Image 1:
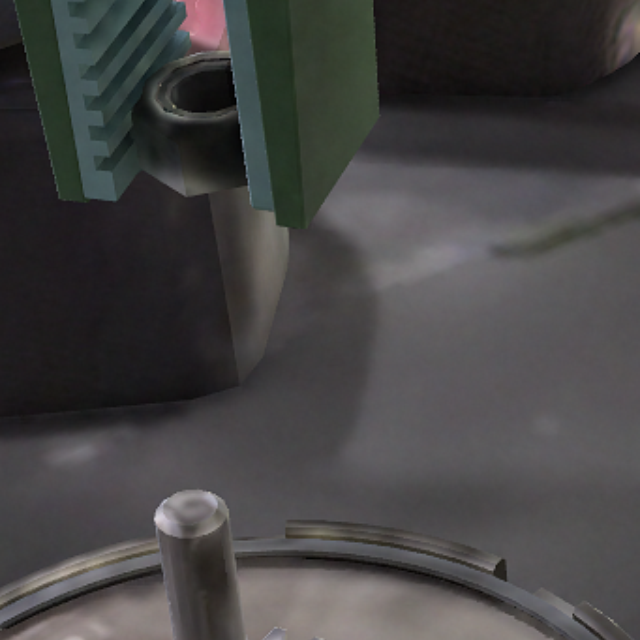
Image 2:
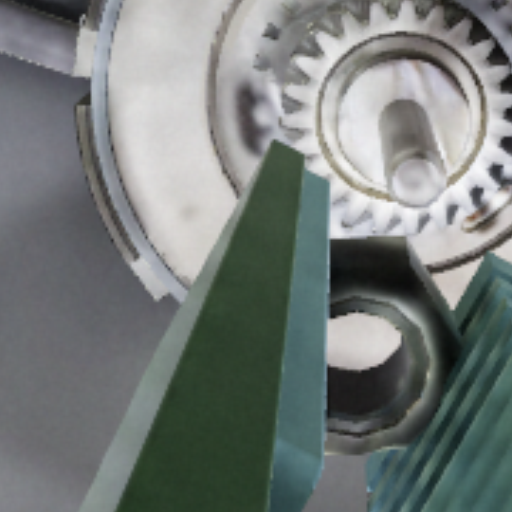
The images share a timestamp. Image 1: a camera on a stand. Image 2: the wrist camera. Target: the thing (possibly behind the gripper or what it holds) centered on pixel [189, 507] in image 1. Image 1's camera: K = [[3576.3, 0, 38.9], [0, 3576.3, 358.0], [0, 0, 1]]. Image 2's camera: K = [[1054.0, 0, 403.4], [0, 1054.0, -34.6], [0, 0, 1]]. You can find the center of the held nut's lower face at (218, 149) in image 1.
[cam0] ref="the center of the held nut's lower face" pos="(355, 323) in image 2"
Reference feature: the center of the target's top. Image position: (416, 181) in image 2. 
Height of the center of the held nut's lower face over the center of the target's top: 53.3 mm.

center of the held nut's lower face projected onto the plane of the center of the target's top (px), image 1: (267, 508)
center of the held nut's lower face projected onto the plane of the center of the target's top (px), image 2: (351, 164)
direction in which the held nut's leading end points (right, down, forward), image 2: [-0.07, -0.11, 0.99]
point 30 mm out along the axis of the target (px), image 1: (160, 312)
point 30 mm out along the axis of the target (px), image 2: (434, 257)
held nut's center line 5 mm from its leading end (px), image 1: (213, 113)
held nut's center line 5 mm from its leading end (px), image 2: (356, 348)
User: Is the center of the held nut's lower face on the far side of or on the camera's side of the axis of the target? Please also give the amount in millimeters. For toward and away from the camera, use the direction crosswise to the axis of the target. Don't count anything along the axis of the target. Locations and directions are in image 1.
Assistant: camera's side, 2.4 mm
